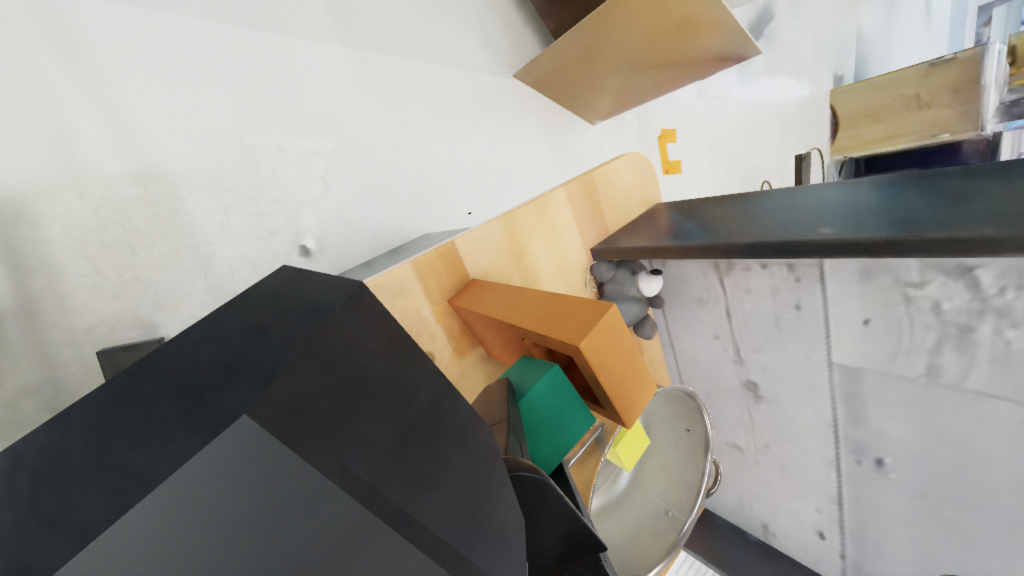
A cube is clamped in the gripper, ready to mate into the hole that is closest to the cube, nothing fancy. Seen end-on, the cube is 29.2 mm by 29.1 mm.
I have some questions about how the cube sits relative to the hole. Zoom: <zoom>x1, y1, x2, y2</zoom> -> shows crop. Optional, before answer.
<zoom>490, 270, 650, 430</zoom>
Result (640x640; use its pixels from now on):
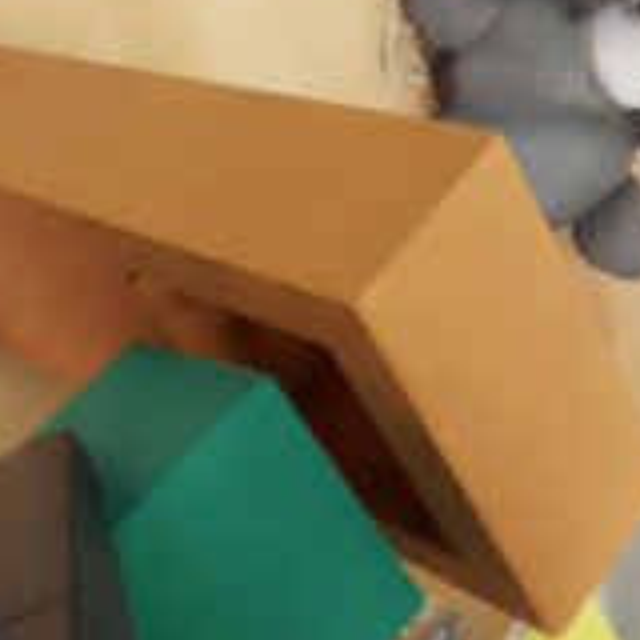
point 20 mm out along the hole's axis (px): (157, 562)
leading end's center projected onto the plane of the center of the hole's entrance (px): (290, 438)
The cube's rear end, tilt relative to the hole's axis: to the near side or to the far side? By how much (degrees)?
near side, 1°
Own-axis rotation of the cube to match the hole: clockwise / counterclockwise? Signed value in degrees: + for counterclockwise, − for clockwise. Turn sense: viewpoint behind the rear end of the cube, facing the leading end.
-13
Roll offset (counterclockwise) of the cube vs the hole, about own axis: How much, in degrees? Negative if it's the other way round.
13
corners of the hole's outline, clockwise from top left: (126, 270), (328, 347), (461, 561), (254, 457)
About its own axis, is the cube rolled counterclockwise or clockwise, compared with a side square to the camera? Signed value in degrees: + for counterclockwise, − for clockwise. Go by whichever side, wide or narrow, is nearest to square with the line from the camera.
-30
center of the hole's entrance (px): (286, 409)
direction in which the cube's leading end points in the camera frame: [0.72, -0.59, 0.36]
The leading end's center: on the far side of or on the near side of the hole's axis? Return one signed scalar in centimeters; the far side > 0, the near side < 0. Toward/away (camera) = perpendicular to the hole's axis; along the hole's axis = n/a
0.67
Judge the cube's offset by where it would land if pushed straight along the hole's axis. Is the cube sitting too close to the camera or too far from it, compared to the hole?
Too far
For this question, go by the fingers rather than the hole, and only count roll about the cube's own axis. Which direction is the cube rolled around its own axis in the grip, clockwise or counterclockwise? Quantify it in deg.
counterclockwise, 10°
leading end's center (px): (272, 459)
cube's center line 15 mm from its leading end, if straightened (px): (179, 571)
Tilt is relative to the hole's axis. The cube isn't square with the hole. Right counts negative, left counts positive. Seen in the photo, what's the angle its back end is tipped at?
4°
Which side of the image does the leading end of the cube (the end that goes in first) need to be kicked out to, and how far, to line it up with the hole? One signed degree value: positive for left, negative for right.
4°
